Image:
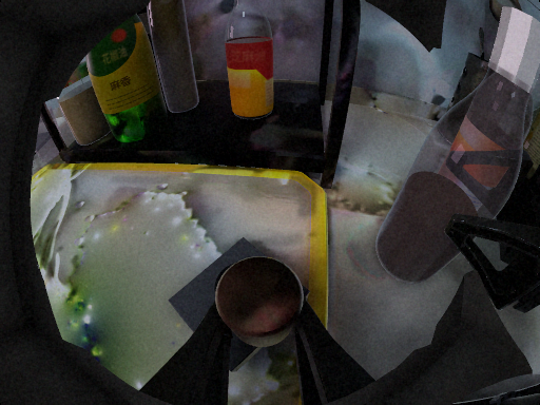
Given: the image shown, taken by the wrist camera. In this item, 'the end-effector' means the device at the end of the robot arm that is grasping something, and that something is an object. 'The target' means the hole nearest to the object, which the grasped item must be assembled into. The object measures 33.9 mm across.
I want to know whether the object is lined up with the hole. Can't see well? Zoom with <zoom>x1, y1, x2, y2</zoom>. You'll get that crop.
<zoom>170, 175, 400, 405</zoom>
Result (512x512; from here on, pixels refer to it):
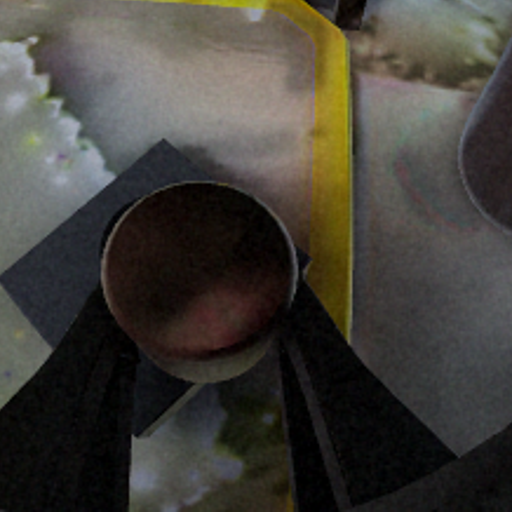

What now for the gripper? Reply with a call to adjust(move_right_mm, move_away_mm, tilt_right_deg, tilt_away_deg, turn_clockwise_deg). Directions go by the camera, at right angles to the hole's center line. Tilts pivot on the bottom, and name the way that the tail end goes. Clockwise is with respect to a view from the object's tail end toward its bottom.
adjust(-5.5, 21.9, -1, 0, 0)

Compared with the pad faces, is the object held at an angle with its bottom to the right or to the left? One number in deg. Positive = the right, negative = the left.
0

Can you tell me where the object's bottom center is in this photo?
(205, 313)

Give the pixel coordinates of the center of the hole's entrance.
(163, 249)

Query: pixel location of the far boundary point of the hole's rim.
(148, 193)

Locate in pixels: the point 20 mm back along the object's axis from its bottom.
(202, 292)

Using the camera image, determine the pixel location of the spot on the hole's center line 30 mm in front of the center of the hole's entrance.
(147, 201)

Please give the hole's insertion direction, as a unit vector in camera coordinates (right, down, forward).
[0.01, 0.66, 0.75]

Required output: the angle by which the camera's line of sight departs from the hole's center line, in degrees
21

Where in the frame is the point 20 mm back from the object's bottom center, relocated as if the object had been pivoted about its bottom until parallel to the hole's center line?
(200, 292)

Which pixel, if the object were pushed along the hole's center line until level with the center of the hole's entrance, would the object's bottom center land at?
(206, 320)

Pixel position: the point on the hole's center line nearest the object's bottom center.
(159, 239)

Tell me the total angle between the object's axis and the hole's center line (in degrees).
1
